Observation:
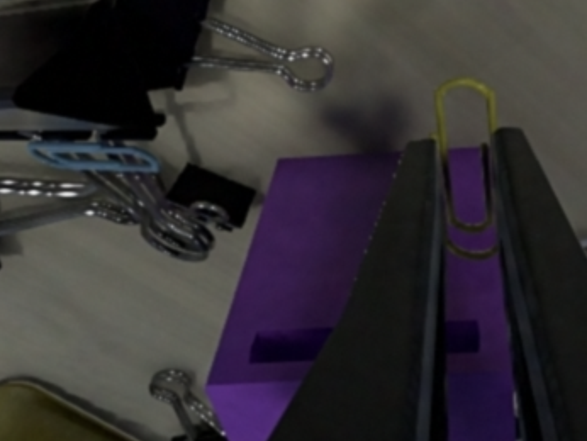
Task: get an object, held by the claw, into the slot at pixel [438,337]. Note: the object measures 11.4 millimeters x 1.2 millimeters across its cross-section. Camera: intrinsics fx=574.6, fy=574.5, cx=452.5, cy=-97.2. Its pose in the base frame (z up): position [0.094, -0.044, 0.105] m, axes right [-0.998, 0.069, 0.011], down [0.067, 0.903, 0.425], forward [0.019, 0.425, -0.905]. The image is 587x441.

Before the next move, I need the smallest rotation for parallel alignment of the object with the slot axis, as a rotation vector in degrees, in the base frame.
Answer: [-3, 0, 0]

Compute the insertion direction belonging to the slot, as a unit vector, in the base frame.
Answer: [0.00, 1.00, 0.00]

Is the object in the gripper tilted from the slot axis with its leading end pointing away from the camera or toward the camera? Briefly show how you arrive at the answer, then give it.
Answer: If it were straight, the object would be seen about 33° from end-on
It's seen about 36° from end-on
Its back end leans 36 - 33 = 3° away from the camera, so its leading end points toward the camera
Final answer: Toward

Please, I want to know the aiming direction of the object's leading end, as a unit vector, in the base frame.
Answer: [0.00, 1.00, 0.05]

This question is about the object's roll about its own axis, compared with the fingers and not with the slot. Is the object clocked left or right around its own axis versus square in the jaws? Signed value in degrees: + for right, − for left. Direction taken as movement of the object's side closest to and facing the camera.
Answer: -10

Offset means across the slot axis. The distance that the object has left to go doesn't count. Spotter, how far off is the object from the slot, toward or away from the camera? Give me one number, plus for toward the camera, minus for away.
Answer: -5.5 mm

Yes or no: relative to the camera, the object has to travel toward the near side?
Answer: Yes

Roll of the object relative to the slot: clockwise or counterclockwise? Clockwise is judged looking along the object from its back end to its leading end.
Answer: Clockwise

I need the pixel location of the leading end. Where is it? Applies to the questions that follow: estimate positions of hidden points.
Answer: (473, 258)

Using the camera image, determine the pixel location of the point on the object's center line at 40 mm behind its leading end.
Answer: (458, 84)

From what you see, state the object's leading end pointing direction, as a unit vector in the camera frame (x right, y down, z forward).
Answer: [0.07, 0.92, 0.38]

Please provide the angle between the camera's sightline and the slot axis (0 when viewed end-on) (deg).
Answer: 28°

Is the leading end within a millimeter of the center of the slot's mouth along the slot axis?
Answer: No

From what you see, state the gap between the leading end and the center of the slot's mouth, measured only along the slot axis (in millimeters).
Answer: 12.4 mm

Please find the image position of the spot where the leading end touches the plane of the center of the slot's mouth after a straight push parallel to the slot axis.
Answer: (477, 299)
